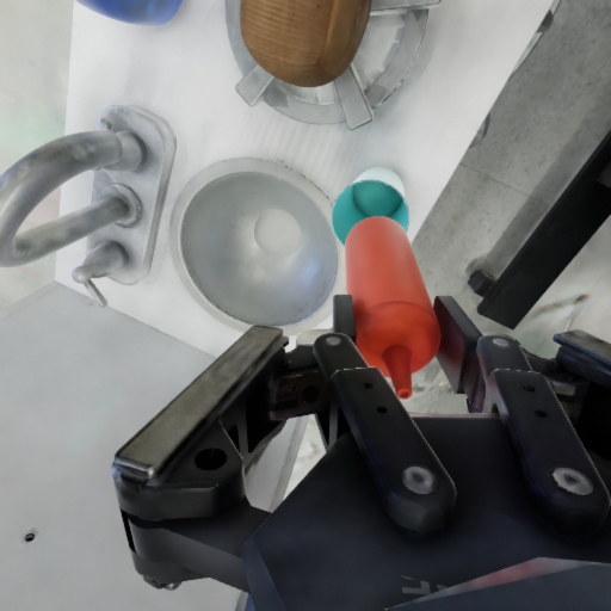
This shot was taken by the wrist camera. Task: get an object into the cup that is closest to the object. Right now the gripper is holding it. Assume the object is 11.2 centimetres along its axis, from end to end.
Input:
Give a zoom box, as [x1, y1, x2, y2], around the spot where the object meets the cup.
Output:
[230, 160, 510, 440]
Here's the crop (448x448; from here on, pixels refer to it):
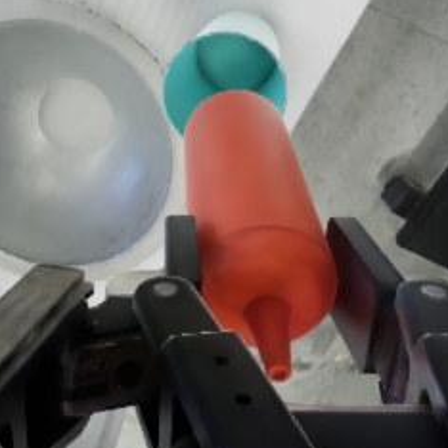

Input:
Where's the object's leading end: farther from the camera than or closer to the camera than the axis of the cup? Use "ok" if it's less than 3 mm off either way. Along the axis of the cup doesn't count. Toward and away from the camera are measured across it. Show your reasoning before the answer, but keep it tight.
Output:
Leading end at [233, 135], cup at [222, 95]
Gap along the axis ≈ 37.1 mm
Pushed straight in, it lands at [241, 102]
Its miss has a component of 2.7 px farther from the camera
Scale that way ≈ 2.52 px/mm
Offset = 2.7 / 2.52 = 1.1 mm
Answer: ok

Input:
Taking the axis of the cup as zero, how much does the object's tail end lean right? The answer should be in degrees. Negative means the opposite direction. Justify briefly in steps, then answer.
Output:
Leading end at [233, 135]
50 mm back along its center line: [248, 213]
If it were straight, that would be at [219, 197]
The difference has a component of 32.9 px right
At about 3.63 px/mm, that's 32.9 / 3.63 = 9.1 mm
Its tail end leans asin(9.1 / 50) = 10° that way, so its leading end points left
Answer: 10

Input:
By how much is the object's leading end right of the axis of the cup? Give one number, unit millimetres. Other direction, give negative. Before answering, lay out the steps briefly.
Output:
Leading end at [233, 135], cup at [222, 95]
Gap along the axis ≈ 37.1 mm
Pushed straight in, it lands at [241, 102]
Its miss has a component of 20.2 px right
Scale that way ≈ 2.59 px/mm
Offset = 20.2 / 2.59 = 7.8 mm
Answer: 7.8

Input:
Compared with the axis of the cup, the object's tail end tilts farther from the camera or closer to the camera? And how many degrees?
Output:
3° farther

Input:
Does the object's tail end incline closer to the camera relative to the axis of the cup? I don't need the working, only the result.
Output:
No

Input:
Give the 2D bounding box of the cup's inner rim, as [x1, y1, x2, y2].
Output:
[163, 34, 284, 151]

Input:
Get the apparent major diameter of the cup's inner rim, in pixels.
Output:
121

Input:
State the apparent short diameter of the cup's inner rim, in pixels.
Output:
117

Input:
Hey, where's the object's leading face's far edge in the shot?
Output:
[220, 178]

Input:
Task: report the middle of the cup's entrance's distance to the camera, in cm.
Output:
27.0 cm

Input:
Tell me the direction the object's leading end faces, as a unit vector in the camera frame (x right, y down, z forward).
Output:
[0.06, -0.55, 0.83]
